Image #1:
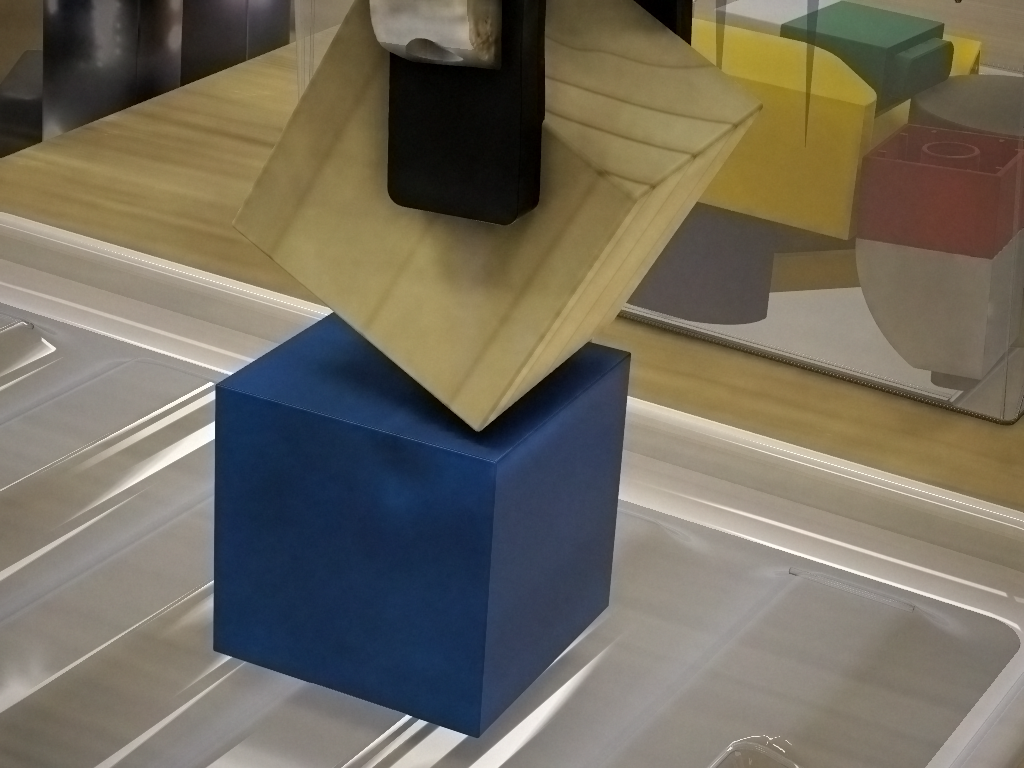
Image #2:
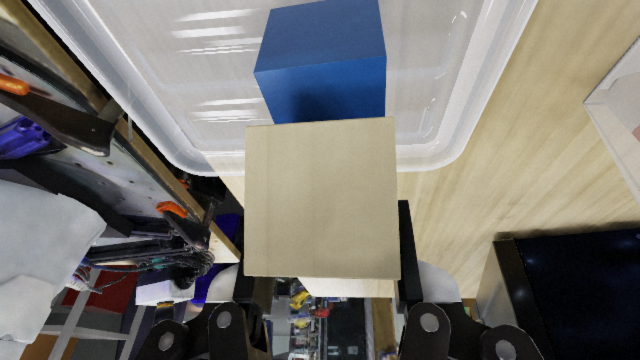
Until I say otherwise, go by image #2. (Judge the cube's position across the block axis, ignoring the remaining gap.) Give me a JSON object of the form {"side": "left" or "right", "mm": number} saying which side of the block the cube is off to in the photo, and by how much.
{"side": "right", "mm": 0.6}
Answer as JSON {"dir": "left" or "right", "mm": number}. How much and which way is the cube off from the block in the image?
{"dir": "right", "mm": 0.6}
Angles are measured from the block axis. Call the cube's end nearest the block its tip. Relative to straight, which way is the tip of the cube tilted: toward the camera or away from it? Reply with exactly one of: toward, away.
toward
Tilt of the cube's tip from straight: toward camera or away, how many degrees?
Toward, 28°
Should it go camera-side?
No.
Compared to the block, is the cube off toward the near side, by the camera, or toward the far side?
Toward the near side, 1.4 mm.
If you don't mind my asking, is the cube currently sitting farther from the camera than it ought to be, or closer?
closer
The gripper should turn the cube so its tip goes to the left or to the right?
So the tip goes to the right.
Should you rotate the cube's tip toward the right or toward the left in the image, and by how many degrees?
Toward the right, 3°
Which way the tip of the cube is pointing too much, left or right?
It points too much to the left.
